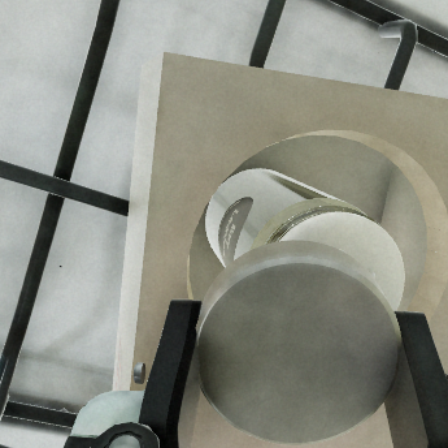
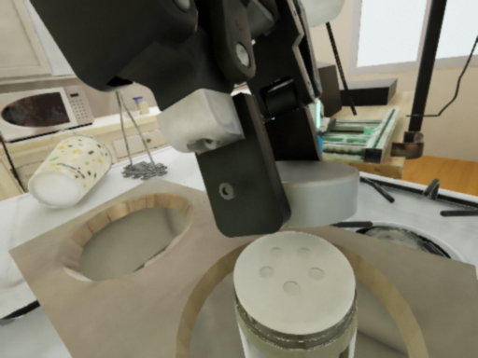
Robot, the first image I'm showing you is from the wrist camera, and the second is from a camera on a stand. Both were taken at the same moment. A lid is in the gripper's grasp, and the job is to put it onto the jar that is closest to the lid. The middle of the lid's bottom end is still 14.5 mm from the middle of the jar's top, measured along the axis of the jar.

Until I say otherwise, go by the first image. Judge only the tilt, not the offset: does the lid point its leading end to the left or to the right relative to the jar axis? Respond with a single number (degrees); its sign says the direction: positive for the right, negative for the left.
14
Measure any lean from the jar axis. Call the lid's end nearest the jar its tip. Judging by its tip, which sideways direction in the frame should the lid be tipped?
Left
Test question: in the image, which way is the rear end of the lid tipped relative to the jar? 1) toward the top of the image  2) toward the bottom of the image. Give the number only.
2
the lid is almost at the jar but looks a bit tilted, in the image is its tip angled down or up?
its tip is angled up.
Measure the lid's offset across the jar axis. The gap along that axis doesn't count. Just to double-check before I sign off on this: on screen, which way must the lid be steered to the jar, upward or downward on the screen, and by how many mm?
Upward, 4.3 mm
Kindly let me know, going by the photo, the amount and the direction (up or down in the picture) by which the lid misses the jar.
Down, 4.3 mm
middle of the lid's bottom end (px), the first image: [293, 331]
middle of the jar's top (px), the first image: [337, 289]
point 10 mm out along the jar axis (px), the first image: [353, 302]
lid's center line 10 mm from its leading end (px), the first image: [296, 351]
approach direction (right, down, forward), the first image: [-0.23, -0.28, 0.93]
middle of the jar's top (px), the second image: [290, 266]
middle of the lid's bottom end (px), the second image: [291, 203]
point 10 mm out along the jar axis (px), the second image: [288, 244]
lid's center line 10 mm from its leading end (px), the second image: [291, 177]
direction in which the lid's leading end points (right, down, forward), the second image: [0.05, 0.98, 0.21]
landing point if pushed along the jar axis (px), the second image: [292, 233]
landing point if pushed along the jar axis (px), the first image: [276, 309]
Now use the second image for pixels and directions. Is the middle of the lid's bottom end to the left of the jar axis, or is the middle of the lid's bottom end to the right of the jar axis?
right
